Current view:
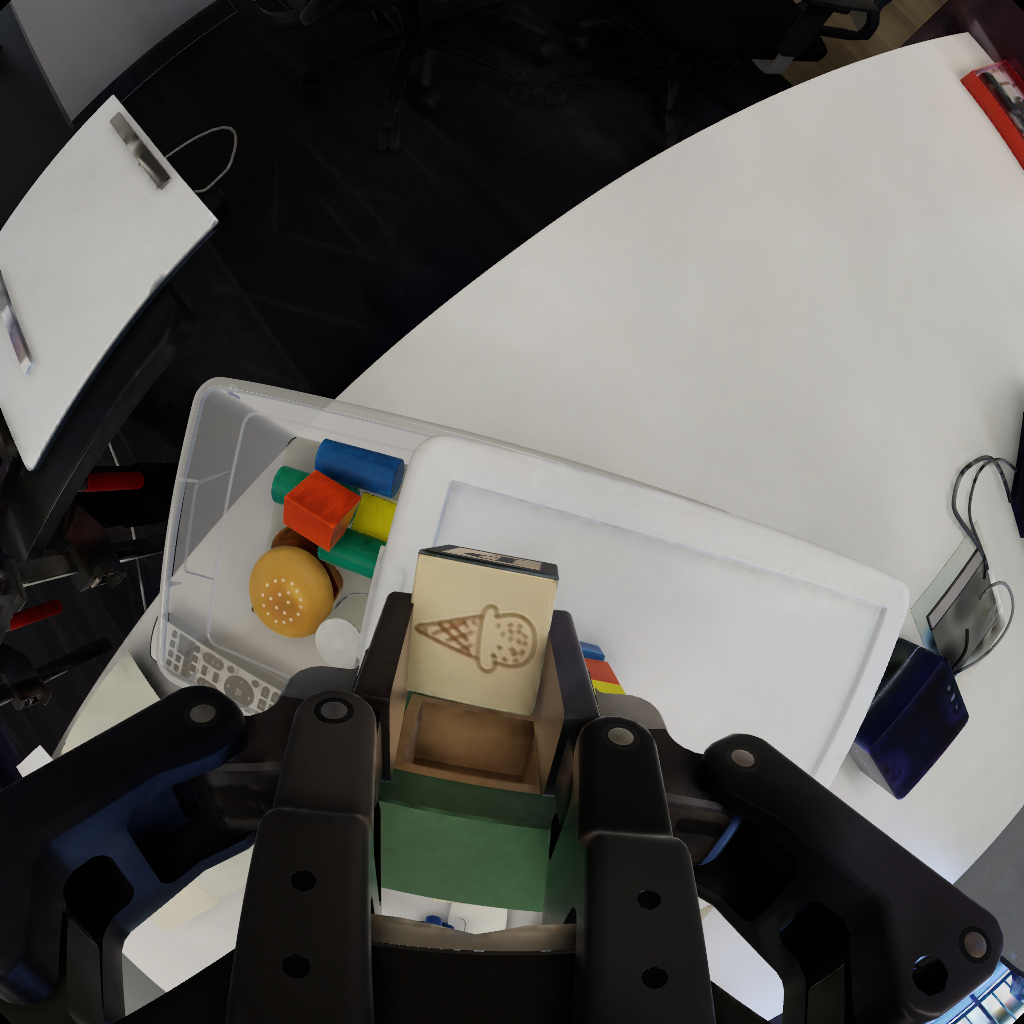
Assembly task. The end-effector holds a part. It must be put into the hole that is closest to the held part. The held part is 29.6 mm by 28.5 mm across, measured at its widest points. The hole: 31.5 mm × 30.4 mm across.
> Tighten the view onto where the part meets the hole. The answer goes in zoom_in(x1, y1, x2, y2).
zoom_in(330, 520, 660, 850)
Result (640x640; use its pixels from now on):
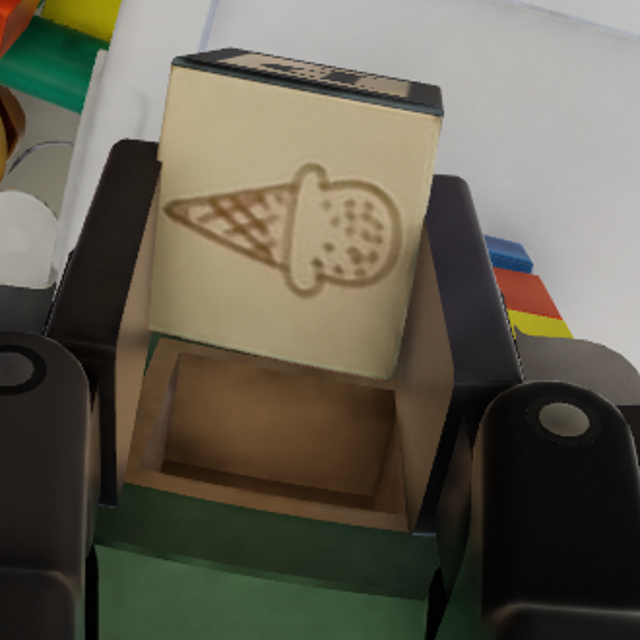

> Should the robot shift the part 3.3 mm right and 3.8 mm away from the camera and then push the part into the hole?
Not yet. That move goes the wrong way. Tilt the part's back end 5° toward the camera, pivoting on its leading end. Roll it 7° counterclockwise, as seen from its back end. Move the part 3.3 mm right and 3.8 mm toward the camera. Then guide it straight in.

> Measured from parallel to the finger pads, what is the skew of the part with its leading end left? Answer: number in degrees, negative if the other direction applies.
3

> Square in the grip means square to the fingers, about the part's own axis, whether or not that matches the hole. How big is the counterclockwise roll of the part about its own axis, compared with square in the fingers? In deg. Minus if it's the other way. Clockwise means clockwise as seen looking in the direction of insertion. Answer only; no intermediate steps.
-10
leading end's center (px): (280, 318)
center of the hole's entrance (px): (285, 428)
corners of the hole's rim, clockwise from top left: (179, 351), (403, 391), (418, 517), (137, 468)
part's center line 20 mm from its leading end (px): (307, 163)
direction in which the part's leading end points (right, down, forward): [-0.18, 0.98, -0.01]
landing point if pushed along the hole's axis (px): (262, 408)
